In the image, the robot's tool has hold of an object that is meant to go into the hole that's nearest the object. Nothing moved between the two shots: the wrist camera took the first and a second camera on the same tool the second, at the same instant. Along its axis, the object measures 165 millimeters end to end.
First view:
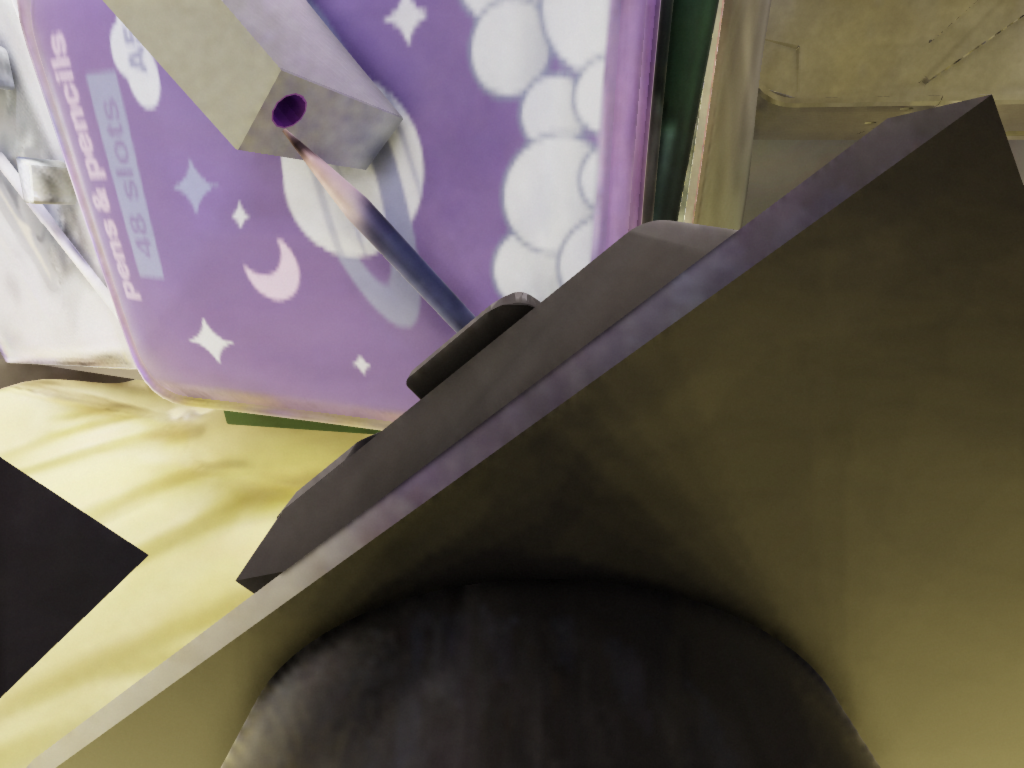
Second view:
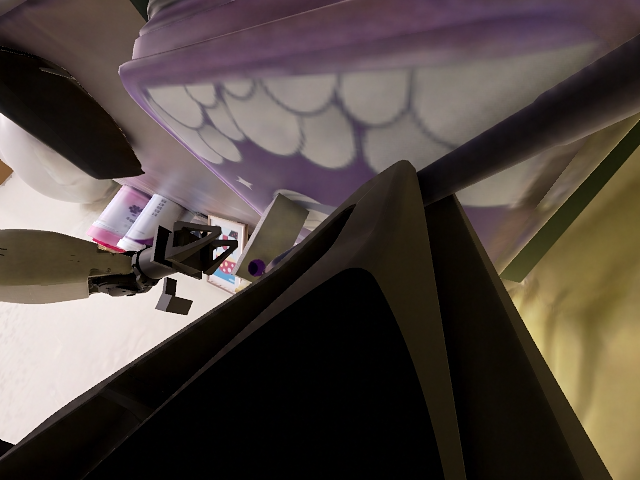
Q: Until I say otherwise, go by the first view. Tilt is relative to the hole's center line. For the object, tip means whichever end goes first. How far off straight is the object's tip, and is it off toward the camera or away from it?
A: 14.5°, toward the camera

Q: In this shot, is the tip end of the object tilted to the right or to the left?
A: It's tilted to the left.

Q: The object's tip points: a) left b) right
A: a

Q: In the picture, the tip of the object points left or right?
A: left

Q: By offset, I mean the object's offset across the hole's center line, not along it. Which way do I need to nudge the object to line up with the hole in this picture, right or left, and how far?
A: Right, 4 mm

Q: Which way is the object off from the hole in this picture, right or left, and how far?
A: Left, 4 mm
